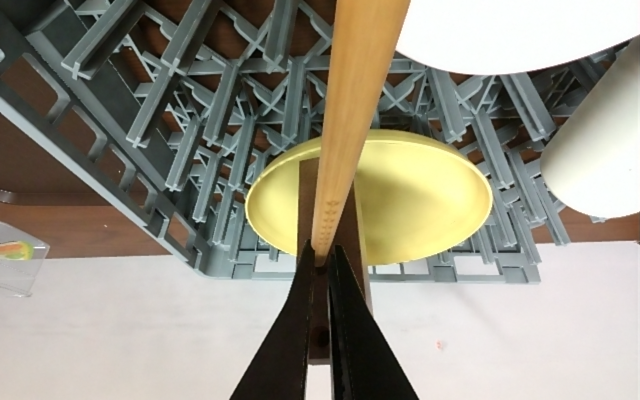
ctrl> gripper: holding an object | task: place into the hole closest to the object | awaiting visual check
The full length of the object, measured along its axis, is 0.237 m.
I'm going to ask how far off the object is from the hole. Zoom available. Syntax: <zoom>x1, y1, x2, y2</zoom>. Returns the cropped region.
<zoom>270, 230, 370, 330</zoom>
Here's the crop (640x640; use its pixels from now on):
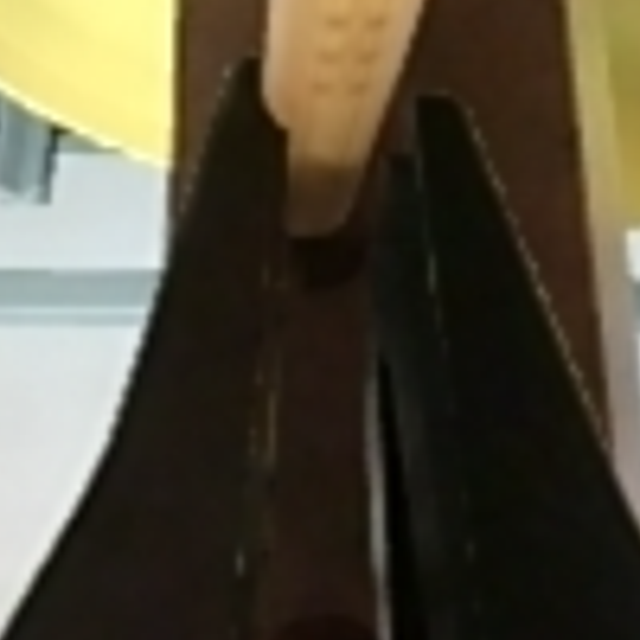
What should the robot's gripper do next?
Tilt the object's rear end 18 deg left and 9 deg toward the top of the picture, pivoting on its leading end. Shift the object 3.8 mm left and 3.3 mm toward the top of the picture. Then slide it straight in.
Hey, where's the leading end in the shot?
[302, 191]
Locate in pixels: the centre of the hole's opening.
[316, 237]
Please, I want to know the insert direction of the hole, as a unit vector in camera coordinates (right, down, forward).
[0.26, 0.54, 0.80]
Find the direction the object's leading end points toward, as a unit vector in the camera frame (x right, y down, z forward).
[-0.06, 0.42, 0.91]
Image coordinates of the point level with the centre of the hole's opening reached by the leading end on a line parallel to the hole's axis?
[360, 271]
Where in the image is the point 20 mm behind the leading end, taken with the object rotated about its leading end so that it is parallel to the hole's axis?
[219, 77]
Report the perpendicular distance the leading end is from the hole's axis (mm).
5.0
